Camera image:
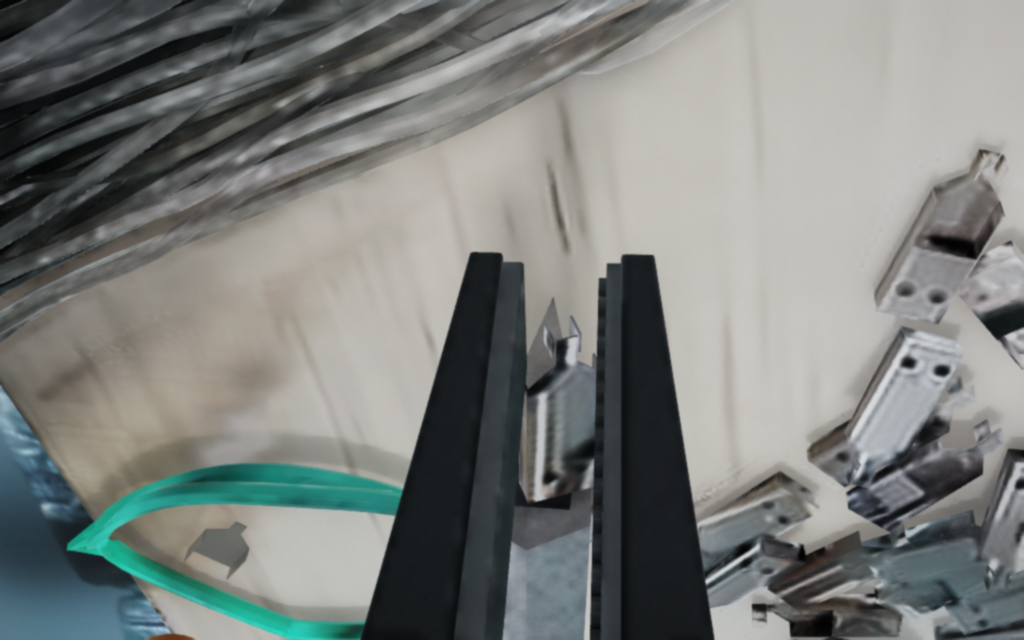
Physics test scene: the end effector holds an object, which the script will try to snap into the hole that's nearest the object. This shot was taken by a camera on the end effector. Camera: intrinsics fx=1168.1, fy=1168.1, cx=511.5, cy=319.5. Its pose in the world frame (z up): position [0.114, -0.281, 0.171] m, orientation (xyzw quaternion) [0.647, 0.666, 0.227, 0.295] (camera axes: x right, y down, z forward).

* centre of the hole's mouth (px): (532, 494)
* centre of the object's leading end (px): (559, 484)
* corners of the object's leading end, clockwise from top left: (519, 483), (589, 465), (599, 485), (527, 504)
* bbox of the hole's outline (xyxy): [491, 479, 572, 509]
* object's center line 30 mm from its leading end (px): (561, 353)
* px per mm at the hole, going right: 6.1
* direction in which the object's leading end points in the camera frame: [0.02, 0.73, 0.68]
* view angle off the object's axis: 38.8 degrees
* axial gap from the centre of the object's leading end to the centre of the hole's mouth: 2.8 mm
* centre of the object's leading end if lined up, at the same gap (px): (532, 483)
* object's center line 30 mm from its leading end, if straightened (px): (562, 353)
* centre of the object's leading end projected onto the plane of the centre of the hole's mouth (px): (558, 495)
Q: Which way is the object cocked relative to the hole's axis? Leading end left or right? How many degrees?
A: right, 0.3 degrees
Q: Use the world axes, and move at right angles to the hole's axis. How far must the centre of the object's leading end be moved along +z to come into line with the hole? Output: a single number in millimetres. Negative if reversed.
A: 0.2
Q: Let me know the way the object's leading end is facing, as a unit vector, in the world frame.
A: [1.00, 0.00, 0.00]
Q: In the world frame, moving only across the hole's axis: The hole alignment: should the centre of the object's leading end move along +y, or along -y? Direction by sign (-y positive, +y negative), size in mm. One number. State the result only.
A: 4.3
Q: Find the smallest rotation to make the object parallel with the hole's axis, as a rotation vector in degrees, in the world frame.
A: [0, 0, 0]
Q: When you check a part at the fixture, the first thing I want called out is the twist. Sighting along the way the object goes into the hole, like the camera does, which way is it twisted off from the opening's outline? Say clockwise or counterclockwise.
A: counterclockwise
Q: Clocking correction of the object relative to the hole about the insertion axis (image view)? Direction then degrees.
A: CW 22.7 deg
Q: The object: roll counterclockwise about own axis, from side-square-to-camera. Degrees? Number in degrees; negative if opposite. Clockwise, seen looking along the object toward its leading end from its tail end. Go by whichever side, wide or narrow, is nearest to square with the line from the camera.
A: 19.7
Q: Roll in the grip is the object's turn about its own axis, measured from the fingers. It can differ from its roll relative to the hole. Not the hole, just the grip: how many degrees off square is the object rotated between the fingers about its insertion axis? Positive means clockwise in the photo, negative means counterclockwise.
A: -21.2°
